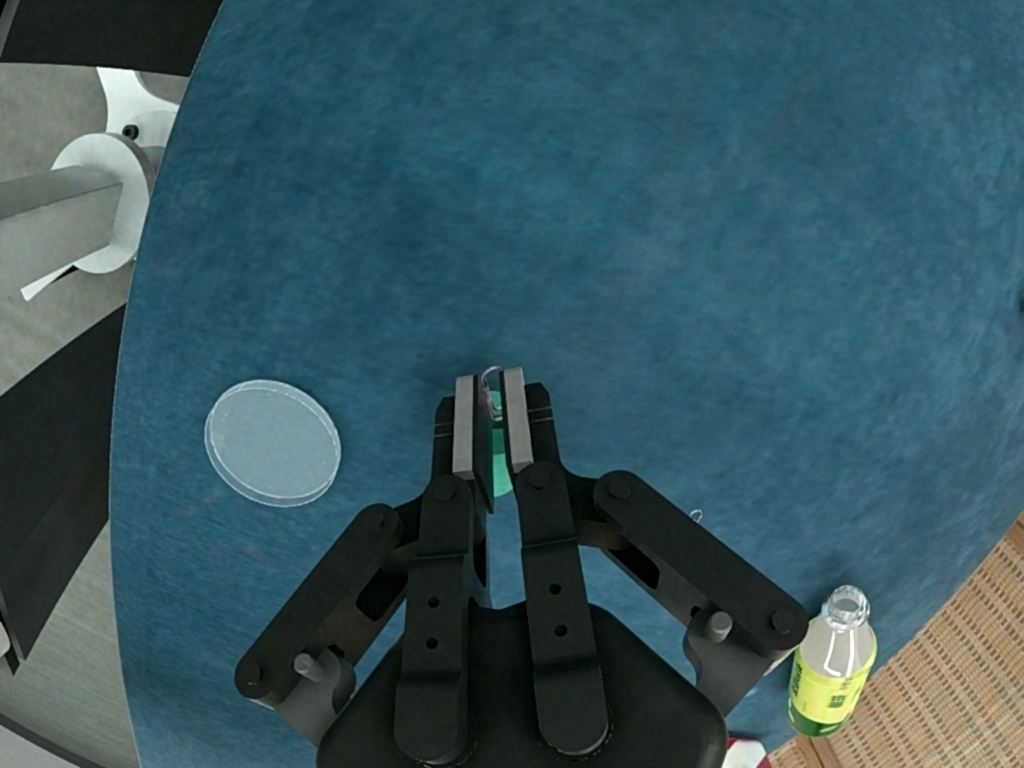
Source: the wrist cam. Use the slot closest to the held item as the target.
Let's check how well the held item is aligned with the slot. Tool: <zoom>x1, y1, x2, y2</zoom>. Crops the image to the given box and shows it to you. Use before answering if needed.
<zoom>450, 370, 560, 480</zoom>
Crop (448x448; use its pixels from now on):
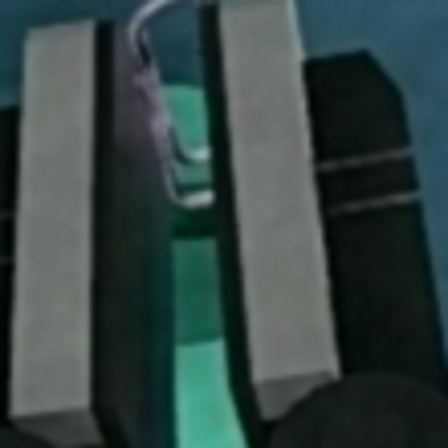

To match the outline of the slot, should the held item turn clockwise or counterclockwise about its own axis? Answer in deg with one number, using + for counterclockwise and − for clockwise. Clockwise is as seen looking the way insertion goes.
-23

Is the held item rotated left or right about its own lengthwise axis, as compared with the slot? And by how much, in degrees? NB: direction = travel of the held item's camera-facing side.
23° right

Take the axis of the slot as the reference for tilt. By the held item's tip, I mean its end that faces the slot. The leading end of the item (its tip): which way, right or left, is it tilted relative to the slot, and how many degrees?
Right, 13°

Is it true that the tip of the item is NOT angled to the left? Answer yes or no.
yes

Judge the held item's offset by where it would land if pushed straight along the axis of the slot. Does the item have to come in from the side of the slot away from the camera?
No

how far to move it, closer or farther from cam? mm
farther, 2.2 mm

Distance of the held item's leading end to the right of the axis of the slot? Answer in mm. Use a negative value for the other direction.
4.1

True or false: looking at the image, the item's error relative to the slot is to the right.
True

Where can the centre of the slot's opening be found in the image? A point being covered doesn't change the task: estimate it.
(169, 211)

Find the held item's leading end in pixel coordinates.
(220, 195)

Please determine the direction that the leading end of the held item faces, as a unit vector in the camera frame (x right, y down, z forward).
[0.15, 0.55, 0.82]

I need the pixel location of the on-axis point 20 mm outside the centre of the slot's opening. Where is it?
(182, 69)

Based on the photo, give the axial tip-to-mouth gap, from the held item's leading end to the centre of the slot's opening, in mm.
6.4

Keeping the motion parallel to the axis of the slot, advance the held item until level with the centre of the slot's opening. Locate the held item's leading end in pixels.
(215, 237)

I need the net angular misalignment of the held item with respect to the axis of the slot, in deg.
14
